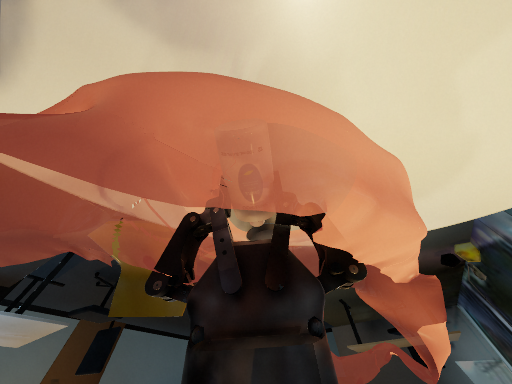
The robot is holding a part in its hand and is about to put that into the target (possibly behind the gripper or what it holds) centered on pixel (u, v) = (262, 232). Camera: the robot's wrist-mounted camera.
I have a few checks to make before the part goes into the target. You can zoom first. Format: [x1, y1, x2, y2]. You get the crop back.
[210, 200, 310, 300]
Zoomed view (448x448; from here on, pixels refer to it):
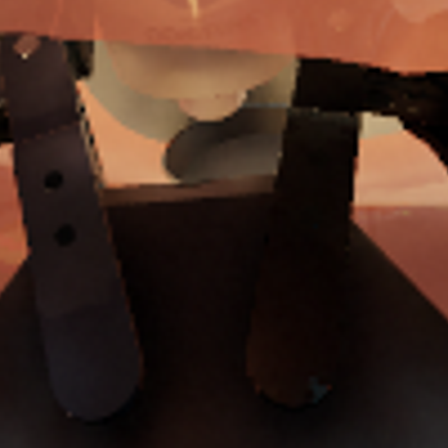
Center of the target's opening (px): (236, 144)
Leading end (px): (211, 92)
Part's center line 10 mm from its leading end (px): (206, 66)
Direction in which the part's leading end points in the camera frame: [0.13, 0.77, 0.63]
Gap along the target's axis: 2.6 cm
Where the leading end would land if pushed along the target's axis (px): (236, 150)

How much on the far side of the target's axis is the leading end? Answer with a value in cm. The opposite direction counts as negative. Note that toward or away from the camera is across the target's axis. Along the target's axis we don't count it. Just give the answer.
-0.2

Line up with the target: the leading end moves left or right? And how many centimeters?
Right, 0.1 cm
